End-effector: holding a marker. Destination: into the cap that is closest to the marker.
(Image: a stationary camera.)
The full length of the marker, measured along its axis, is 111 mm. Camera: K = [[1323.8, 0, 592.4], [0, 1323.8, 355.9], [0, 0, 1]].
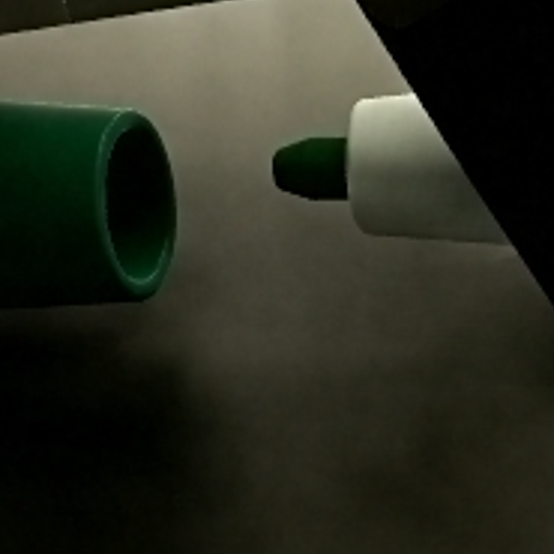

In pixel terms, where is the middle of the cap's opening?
[140, 204]
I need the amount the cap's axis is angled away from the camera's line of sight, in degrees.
67.1°
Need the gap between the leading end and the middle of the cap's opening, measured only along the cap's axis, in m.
0.0109 m
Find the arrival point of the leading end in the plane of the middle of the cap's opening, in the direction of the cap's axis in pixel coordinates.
[147, 170]
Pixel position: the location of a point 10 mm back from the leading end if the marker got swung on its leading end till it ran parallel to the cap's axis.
[395, 168]
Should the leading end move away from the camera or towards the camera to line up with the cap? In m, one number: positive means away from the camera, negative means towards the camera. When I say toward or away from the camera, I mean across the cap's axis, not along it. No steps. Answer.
-0.0019
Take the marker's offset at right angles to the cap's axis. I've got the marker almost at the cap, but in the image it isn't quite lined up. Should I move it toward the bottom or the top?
bottom
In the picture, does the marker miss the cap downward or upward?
It misses upward in the picture.
